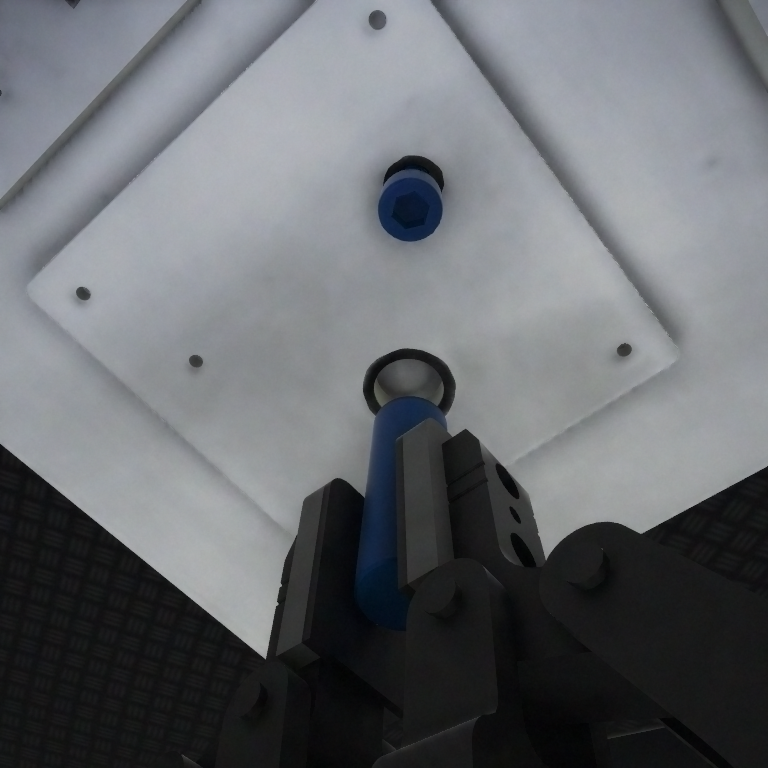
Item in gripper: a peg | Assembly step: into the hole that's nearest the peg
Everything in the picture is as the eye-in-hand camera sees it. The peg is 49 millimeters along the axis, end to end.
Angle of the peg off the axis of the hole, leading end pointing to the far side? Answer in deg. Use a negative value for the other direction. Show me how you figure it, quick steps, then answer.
Leading end at [410, 426]
30 mm back along its center line: [407, 517]
If it were straight, that would be at [407, 517]
The difference has a component of 0.9 px to the far side
At about 4.5 px/mm, that's 0.9 / 4.5 = 0.2 mm
Its tail end leans asin(0.2 / 30) = 0° that way
Final answer: 0
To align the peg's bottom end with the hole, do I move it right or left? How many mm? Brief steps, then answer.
Leading end at [410, 426], hole at [408, 390]
Gap along the axis ≈ 24.9 mm
Pushed straight in, it lands at [412, 372]
Its miss has a component of 2.7 px right
Scale that way ≈ 4.12 px/mm
Offset = 2.7 / 4.12 = 0.7 mm
Final answer: 0.7 mm left
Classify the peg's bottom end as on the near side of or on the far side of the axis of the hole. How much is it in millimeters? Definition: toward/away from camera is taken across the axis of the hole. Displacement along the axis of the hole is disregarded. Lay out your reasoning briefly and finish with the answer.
Leading end at [410, 426], hole at [408, 390]
Gap along the axis ≈ 24.9 mm
Pushed straight in, it lands at [412, 372]
Its miss has a component of 17.9 px to the near side
Scale that way ≈ 3.62 px/mm
Offset = 17.9 / 3.62 = 4.9 mm
Final answer: 4.9 mm to the near side
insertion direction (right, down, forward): [0.05, -0.48, 0.88]
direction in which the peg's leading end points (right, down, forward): [0.05, -0.48, 0.87]
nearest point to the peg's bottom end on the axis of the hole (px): [406, 446]
